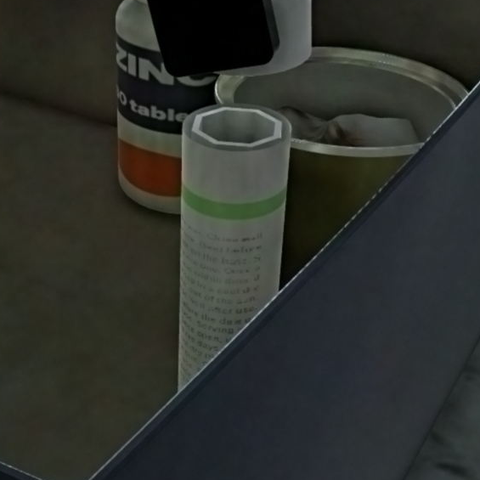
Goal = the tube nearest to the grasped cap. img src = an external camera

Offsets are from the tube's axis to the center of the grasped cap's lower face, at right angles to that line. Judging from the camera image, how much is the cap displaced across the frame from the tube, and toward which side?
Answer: 2 mm toward the right

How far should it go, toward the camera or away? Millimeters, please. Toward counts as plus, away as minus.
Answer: +2 mm

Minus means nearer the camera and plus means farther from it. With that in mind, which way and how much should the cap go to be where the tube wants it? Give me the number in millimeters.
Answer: -2 mm

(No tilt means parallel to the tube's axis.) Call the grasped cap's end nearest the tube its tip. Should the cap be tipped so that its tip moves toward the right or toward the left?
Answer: Its tip should move toward the left.
